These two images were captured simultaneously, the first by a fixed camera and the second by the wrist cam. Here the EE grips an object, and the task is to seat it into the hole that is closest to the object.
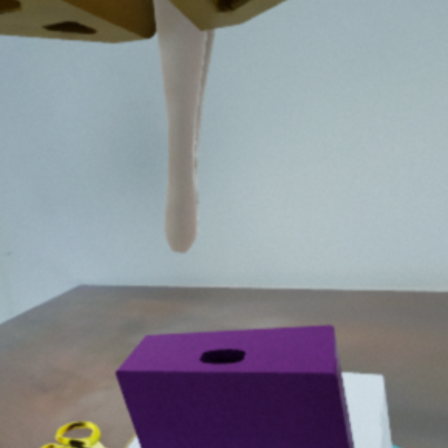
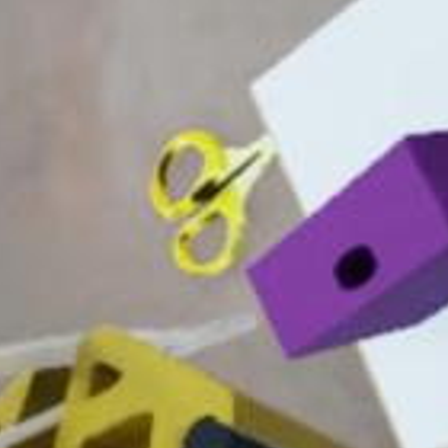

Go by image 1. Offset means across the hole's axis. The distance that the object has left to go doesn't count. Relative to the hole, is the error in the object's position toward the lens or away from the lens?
Toward the lens

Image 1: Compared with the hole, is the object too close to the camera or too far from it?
Too close

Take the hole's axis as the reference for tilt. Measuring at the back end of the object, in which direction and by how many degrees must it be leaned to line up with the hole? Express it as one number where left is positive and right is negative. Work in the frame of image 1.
+15°

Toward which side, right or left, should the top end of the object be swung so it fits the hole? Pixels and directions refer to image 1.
left

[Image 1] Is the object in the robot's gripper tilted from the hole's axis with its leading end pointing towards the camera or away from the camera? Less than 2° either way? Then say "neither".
Away
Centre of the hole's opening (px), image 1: [222, 356]
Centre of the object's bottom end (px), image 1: [180, 250]
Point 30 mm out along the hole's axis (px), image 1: [188, 224]
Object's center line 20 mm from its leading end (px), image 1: [183, 139]
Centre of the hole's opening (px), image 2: [355, 268]
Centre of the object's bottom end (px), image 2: [248, 322]
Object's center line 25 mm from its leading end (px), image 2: [164, 348]
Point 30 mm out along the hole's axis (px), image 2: [221, 297]
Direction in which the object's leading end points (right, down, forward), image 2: [0.54, -0.14, 0.83]
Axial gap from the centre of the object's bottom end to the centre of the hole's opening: 26.2 mm
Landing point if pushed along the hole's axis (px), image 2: [363, 295]
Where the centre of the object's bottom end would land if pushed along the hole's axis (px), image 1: [212, 367]
